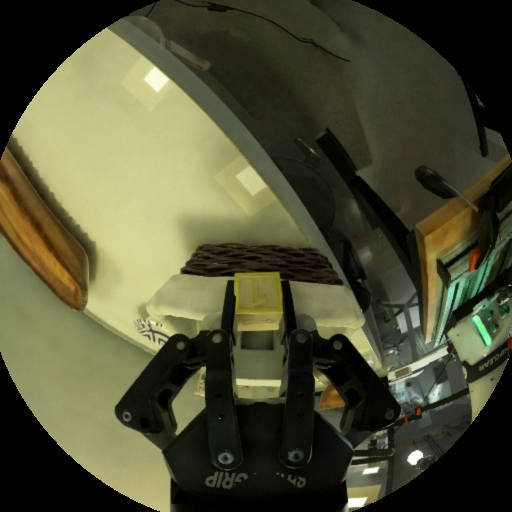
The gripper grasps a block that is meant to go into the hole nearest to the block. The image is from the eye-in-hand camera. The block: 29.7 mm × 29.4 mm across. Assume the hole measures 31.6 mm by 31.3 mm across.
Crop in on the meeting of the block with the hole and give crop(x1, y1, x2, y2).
crop(210, 270, 320, 380)
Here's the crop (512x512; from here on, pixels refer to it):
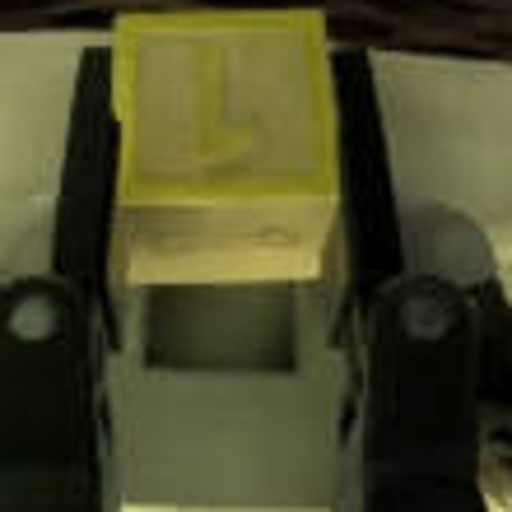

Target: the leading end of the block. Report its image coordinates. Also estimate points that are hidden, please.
[220, 197]

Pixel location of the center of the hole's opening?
[223, 296]

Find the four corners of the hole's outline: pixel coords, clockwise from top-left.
[148, 221], [304, 227], [307, 374], [135, 367]

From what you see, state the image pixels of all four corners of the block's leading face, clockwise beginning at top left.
[129, 118], [303, 114], [320, 279], [126, 285]

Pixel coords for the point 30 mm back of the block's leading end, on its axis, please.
[224, 99]

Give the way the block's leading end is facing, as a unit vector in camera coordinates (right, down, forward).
[-0.01, 0.67, 0.74]

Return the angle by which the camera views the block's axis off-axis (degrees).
25°

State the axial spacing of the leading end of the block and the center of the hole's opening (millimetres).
35.1 mm

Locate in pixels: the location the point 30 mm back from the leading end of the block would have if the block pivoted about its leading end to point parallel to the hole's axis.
[226, 82]

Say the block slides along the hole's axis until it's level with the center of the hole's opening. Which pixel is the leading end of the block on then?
[214, 287]

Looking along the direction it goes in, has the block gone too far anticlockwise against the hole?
Yes

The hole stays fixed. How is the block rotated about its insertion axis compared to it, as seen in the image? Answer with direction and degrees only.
counterclockwise 4 degrees

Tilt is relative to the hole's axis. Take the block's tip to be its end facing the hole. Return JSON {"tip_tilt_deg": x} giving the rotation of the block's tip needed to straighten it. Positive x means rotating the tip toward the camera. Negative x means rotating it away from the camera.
{"tip_tilt_deg": 5}

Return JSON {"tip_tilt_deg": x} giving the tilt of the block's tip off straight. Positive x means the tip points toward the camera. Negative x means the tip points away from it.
{"tip_tilt_deg": -5}

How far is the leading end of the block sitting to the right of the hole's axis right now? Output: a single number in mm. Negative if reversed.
-1.9

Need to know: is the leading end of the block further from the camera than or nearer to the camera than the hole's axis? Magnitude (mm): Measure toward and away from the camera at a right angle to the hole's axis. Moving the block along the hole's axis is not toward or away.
further, 1.8 mm

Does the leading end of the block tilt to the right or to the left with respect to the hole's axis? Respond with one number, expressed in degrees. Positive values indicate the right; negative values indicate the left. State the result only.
0
